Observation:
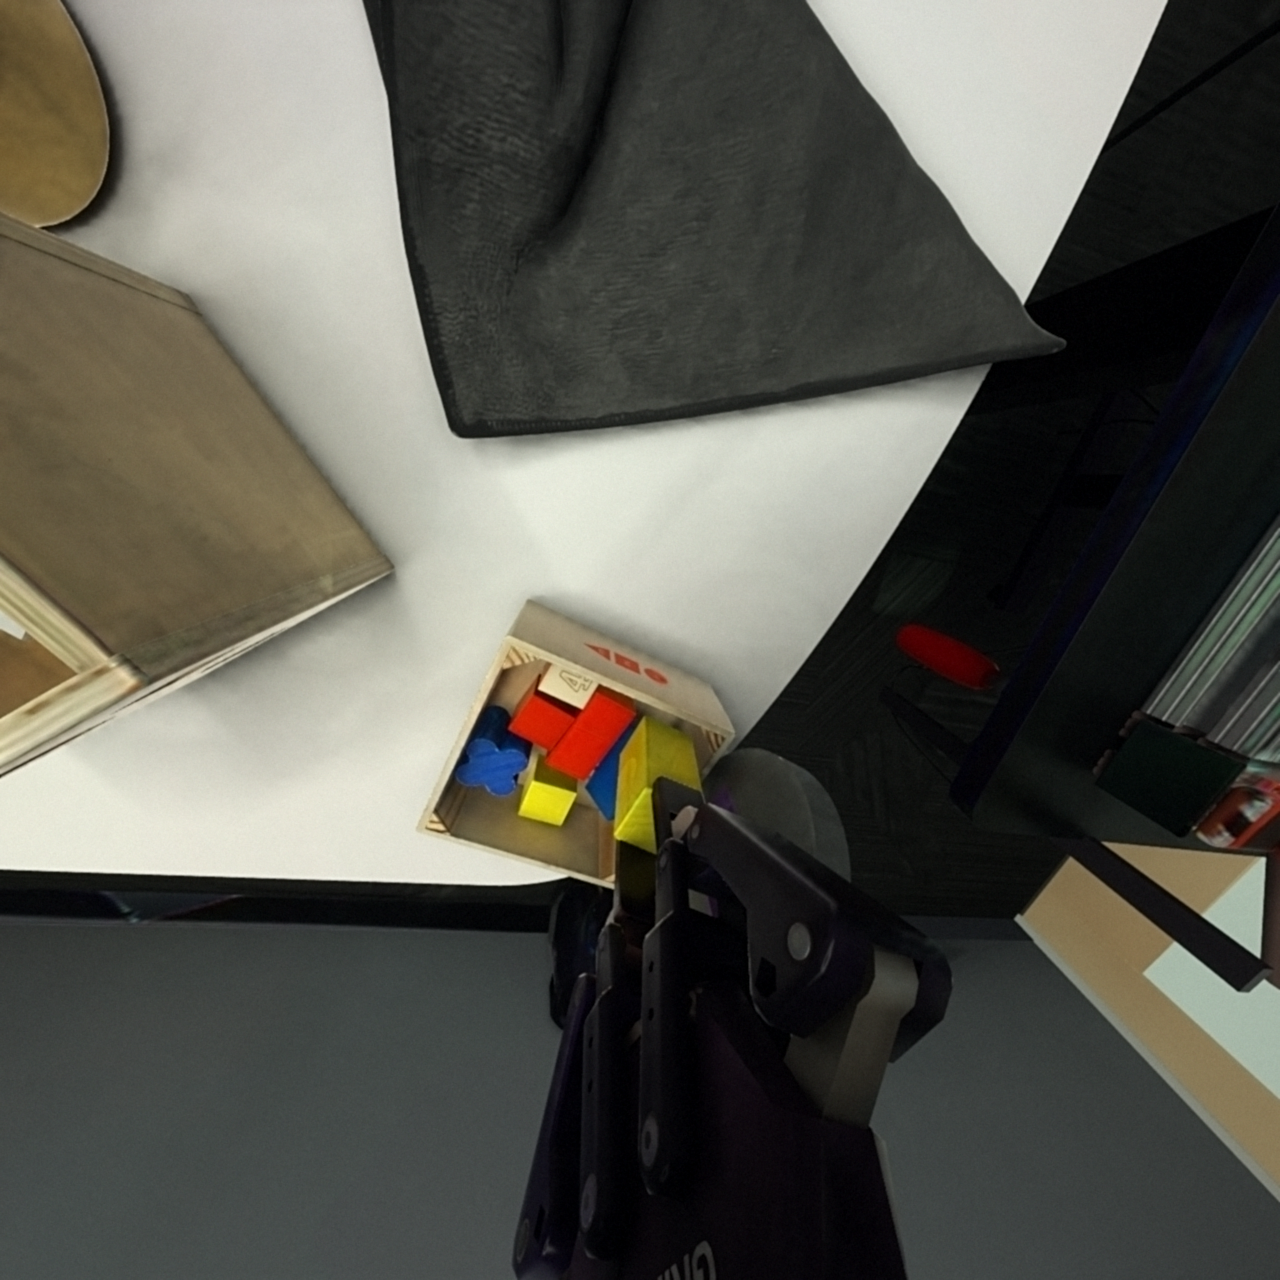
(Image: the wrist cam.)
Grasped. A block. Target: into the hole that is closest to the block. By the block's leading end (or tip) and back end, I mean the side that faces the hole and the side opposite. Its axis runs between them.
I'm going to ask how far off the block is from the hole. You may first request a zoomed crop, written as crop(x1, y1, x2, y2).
crop(510, 610, 960, 1060)
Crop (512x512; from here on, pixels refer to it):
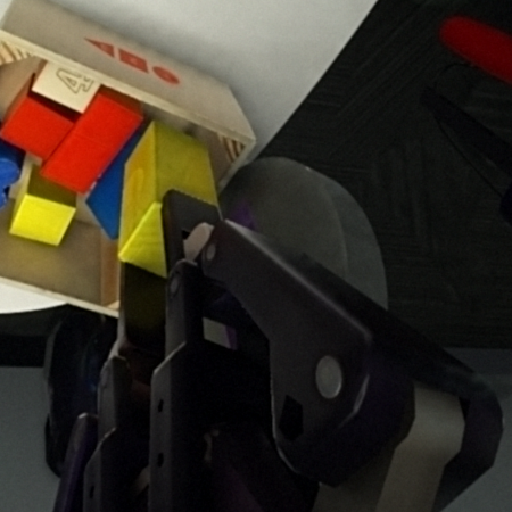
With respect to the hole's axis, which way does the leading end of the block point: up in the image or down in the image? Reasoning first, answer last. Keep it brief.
Leading end at (197, 207)
20 mm back along its center line: (156, 188)
If it were straight, that would be at (157, 190)
The difference has a component of 1.7 px up in the image
At about 2.51 px/mm, that's 1.7 / 2.51 = 0.7 mm
Its back end leans asin(0.7 / 20) = 2° that way, so its leading end points down in the image
Final answer: down
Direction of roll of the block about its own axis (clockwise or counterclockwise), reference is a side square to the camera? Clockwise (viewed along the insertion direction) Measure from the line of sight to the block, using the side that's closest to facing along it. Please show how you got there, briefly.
Across its leading end, its midline runs from (180, 231) to (215, 182)
Square to the camera, that would run from (184, 241) to (210, 174)
So it's rolled about 34° clockwise
Final answer: clockwise
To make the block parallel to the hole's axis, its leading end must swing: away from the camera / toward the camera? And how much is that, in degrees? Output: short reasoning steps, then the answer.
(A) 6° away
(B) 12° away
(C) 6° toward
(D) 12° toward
If it were straight, the block would be seen about 61° from end-on
It's seen about 67° from end-on
Its back end leans 67 - 61 = 6° away from the camera, so its leading end points toward the camera
Final answer: A
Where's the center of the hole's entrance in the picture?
(242, 282)
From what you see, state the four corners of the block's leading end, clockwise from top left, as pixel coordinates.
(207, 143), (225, 234), (184, 288), (177, 188)
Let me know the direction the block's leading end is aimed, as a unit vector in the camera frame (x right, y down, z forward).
[0.88, 0.45, 0.16]
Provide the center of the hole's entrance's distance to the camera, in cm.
23.3 cm
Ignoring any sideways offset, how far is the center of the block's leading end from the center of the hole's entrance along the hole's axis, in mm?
32.7 mm
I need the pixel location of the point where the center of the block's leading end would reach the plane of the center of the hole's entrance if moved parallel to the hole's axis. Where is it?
(258, 233)
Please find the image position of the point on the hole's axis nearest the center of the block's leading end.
(179, 258)
